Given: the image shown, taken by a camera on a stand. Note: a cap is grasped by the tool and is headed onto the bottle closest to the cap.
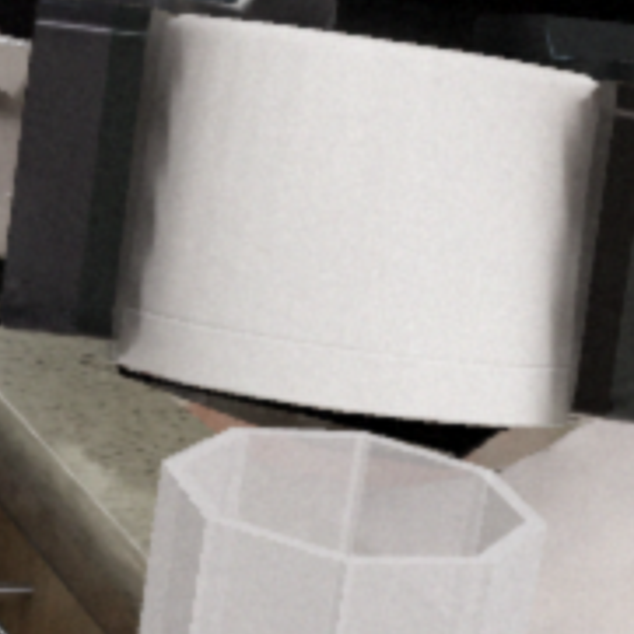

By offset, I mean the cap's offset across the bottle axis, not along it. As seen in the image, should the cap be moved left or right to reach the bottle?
Right
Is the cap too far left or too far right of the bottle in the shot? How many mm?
Left, 1.9 mm
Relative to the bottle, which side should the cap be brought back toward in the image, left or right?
Right
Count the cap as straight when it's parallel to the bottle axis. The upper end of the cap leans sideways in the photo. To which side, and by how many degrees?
Left, 2°
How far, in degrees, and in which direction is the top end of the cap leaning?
2° to the left
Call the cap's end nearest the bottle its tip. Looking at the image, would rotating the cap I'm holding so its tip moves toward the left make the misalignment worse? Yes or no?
No
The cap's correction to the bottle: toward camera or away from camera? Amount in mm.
Away from camera, 2.1 mm.
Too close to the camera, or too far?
Too close.
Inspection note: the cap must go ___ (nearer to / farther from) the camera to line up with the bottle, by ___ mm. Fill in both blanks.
Farther from, 2.1 mm
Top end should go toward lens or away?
toward
